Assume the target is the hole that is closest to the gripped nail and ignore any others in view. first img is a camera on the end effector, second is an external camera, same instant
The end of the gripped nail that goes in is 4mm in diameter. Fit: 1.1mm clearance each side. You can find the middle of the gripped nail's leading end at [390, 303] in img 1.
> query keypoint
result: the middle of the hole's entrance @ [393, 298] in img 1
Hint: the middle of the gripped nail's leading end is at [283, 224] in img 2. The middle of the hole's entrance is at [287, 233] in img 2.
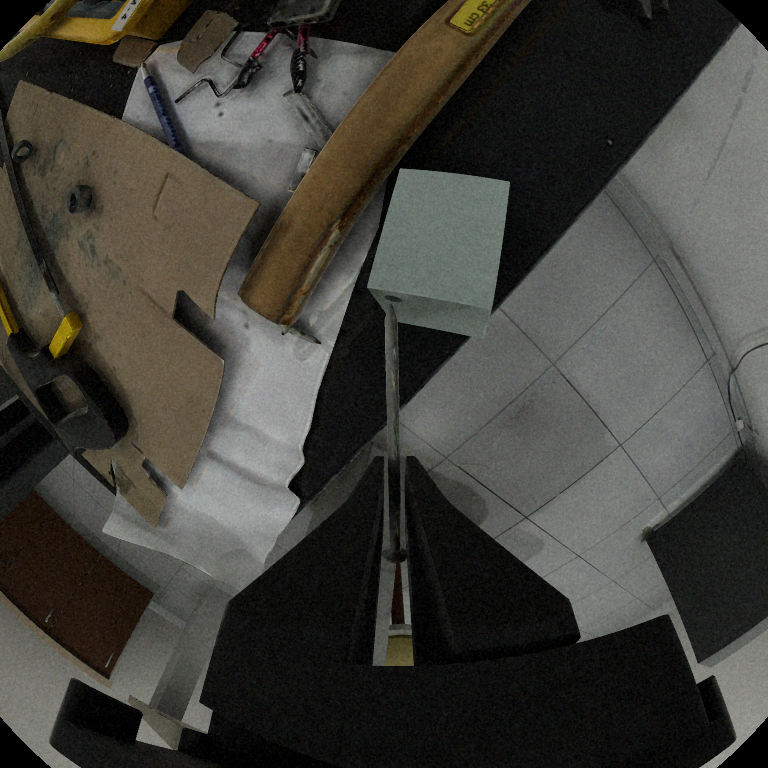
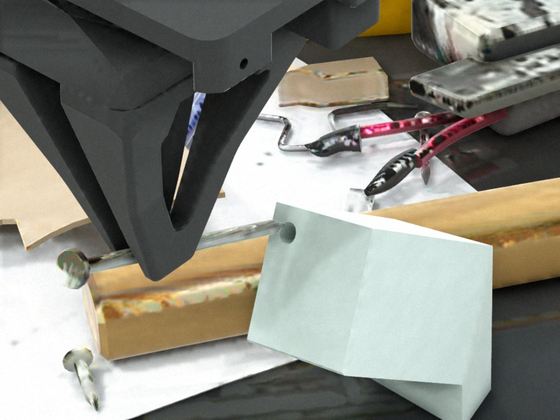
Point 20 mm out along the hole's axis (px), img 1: [378, 358]
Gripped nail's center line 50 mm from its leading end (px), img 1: [394, 459]
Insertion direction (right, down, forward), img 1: [0.23, -0.97, 0.04]
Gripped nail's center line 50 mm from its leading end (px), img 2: [168, 248]
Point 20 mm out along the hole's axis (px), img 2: [233, 225]
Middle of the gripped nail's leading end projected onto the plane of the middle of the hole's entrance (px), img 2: [289, 225]
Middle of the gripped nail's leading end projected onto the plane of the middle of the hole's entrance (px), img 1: [392, 296]
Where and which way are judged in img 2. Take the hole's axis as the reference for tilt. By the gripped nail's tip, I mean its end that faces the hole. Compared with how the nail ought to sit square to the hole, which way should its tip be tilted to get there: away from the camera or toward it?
Toward it
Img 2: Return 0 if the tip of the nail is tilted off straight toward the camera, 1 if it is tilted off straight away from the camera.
1
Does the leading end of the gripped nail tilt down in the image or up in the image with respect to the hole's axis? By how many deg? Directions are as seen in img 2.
Up, 12 degrees
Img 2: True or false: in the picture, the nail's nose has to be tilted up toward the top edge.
False
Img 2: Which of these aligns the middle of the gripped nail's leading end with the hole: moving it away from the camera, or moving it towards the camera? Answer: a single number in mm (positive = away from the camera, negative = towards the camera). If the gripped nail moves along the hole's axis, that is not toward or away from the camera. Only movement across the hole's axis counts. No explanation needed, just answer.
0
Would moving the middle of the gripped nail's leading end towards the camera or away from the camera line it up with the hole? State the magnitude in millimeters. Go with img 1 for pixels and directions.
Away, 2 mm
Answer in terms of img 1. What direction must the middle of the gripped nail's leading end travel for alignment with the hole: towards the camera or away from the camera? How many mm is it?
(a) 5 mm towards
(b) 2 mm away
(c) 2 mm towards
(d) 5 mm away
b
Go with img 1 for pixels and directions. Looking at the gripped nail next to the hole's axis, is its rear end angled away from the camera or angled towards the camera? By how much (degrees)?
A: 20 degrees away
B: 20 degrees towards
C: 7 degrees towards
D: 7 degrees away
D
